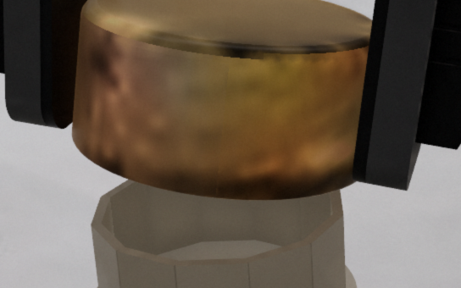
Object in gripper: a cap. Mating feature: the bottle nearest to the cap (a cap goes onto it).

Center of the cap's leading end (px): [221, 144]
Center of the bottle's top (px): [217, 205]
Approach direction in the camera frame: [0.07, 0.94, 0.35]
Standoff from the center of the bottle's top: 8.1 mm
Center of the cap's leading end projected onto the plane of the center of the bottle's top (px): [225, 198]
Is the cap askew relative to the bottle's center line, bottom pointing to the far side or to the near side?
Near side
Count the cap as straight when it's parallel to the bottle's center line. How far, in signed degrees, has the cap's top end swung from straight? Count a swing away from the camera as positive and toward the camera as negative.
+3°
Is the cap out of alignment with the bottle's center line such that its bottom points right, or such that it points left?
Left
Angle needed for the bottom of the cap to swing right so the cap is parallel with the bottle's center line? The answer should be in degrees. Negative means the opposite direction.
10
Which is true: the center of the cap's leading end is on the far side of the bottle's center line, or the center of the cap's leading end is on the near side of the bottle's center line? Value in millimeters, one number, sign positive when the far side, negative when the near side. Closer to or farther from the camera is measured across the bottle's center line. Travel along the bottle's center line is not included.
2.1
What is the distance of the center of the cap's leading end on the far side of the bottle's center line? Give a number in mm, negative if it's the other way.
2.1
